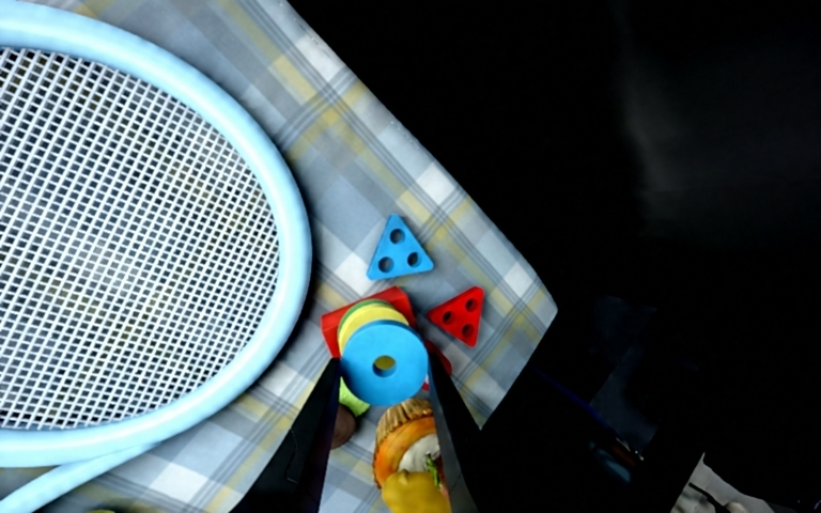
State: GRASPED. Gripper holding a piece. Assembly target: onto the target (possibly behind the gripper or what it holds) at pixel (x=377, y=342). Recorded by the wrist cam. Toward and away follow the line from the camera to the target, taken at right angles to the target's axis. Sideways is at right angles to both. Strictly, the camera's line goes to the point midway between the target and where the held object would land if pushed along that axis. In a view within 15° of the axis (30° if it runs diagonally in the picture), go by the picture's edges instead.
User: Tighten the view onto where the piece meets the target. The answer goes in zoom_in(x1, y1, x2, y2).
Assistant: zoom_in(300, 250, 460, 410)
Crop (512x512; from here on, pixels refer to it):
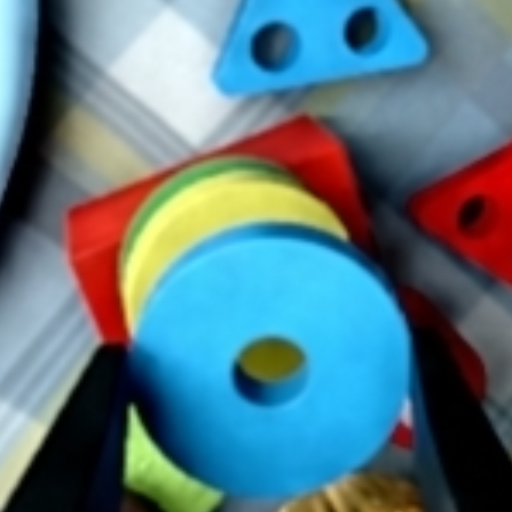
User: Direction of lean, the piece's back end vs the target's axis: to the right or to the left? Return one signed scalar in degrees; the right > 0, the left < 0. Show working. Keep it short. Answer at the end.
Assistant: Leading end at x=272, y=346
10 mm back along its center line: x=271, y=380
If it were straight, that would be at x=287, y=378
The difference has a component of 15.6 px to the left
At about 6.78 px/mm, that's 15.6 / 6.78 = 2.3 mm
Its back end leans asin(2.3 / 10) = 13° that way, so its leading end points to the right
=> -13
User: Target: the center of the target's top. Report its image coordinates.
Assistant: x=247, y=294
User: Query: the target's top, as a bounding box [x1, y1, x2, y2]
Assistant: [129, 183, 358, 404]
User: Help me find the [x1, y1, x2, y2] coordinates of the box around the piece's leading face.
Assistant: [135, 219, 405, 468]
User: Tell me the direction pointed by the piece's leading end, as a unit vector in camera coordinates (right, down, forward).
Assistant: [-0.07, -0.16, 0.98]
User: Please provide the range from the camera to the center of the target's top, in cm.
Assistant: 17.6 cm
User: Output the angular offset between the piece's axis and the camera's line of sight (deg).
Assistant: 29°
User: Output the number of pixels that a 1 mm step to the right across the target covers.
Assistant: 5.5
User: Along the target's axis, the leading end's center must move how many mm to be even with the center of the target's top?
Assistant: 23.6 mm
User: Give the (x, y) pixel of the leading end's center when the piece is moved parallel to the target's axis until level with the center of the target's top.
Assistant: x=243, y=285
